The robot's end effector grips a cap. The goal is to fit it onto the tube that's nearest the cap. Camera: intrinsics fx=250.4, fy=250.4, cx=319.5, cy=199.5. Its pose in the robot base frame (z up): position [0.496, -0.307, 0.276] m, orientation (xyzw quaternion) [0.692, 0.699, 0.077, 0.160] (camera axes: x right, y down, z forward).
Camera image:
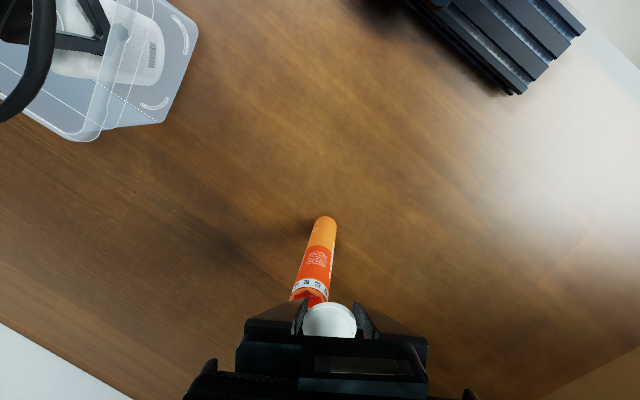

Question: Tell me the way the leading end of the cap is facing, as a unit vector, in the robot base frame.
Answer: [0.04, -0.08, -1.00]
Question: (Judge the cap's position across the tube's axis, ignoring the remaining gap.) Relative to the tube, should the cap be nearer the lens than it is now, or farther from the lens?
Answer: Farther
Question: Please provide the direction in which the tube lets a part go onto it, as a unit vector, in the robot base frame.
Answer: [0.00, 0.00, -1.00]
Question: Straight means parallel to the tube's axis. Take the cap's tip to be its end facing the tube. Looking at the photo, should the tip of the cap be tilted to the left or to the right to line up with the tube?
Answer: To the right.
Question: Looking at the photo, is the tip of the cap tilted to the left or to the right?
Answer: To the left.
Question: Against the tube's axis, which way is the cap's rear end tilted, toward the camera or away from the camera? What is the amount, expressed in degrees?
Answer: 2.9° toward
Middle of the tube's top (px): (307, 306)
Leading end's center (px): (329, 323)
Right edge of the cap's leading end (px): (355, 327)
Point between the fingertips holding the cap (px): (329, 305)
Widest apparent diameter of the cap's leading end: 53 px
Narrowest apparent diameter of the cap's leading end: 42 px
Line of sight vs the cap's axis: 43.3°
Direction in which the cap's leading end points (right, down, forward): [0.04, -0.29, 0.96]
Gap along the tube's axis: 15.1 mm
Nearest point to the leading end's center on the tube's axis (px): (303, 323)
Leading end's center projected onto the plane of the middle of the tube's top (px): (331, 306)
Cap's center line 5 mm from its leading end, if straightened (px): (328, 329)
